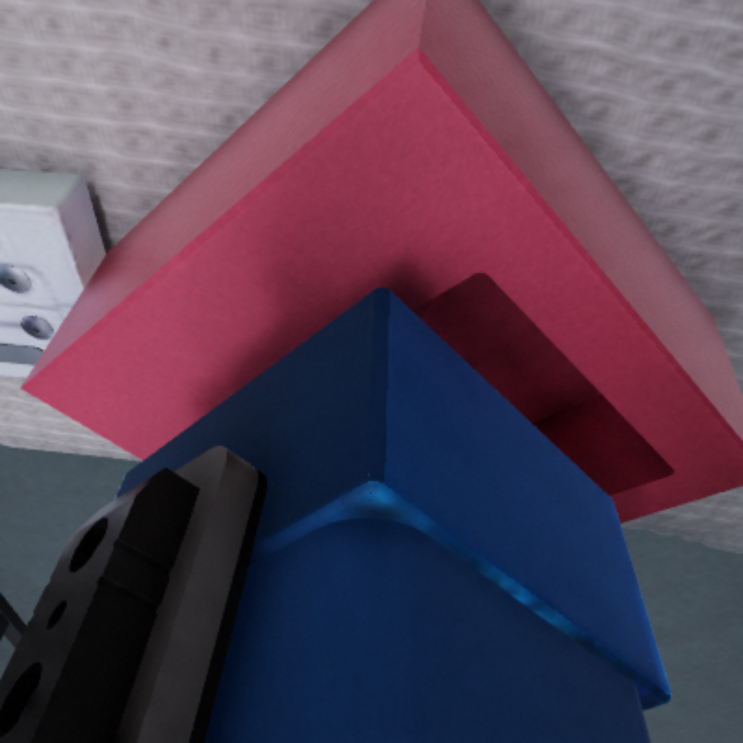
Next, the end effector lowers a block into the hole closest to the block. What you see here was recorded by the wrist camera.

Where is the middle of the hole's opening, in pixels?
(447, 447)

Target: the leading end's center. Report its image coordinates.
(369, 489)

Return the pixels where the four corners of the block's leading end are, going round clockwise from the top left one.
(121, 476), (382, 283), (616, 502), (361, 619)

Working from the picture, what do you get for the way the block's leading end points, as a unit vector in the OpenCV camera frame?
[0.03, -0.63, 0.78]

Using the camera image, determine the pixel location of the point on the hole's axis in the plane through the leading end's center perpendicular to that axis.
(444, 523)

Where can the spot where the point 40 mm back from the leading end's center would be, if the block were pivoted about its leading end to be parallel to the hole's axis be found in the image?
(337, 730)

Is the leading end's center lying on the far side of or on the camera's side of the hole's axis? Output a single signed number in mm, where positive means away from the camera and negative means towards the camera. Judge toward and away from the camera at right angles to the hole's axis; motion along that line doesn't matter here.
-9

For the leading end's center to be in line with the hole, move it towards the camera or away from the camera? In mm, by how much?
away, 9 mm

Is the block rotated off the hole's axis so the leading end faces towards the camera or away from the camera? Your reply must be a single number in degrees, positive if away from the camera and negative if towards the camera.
+6.0

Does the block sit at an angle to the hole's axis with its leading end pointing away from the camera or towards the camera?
away

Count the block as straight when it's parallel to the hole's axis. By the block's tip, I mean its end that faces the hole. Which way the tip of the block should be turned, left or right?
It should be turned to the right.

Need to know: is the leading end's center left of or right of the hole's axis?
left

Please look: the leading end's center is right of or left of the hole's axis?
left
